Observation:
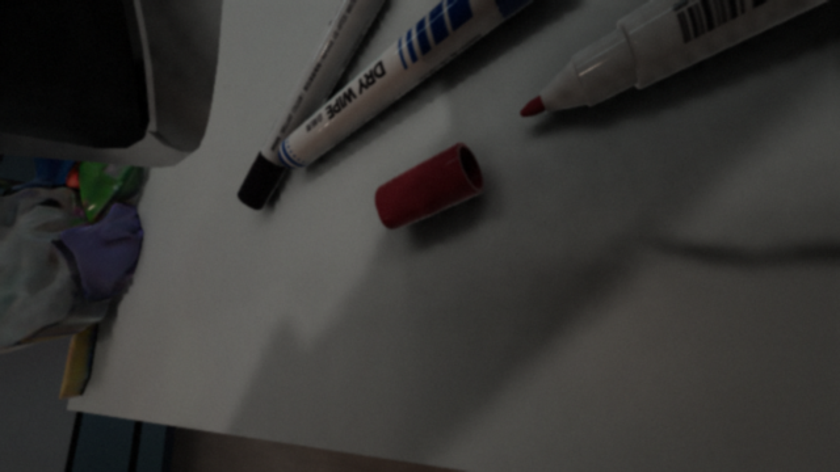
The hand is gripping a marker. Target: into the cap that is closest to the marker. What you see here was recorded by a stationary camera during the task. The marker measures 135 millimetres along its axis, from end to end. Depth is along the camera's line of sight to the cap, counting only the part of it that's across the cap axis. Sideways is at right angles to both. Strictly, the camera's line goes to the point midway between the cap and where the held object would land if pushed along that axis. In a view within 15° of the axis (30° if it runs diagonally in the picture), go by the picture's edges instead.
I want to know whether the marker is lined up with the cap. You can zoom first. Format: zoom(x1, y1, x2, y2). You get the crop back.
zoom(410, 0, 690, 280)
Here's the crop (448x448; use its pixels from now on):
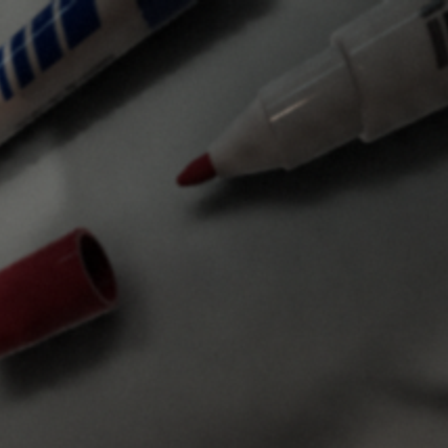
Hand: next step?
Tilt the marker's tail end 3° away from the camera, pivoting on its leading end. Shift the marker 6.5 mm down in the image and 7.6 mm toward the camera. Then guide it straight in.
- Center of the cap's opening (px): (98, 267)
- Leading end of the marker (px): (176, 183)
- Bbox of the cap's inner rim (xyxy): [79, 233, 115, 301]
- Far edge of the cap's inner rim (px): (108, 261)
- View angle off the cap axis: 71°
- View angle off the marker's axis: 80°
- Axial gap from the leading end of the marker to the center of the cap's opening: 15.1 mm
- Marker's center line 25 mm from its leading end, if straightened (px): (360, 84)
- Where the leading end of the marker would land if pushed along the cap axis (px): (95, 227)
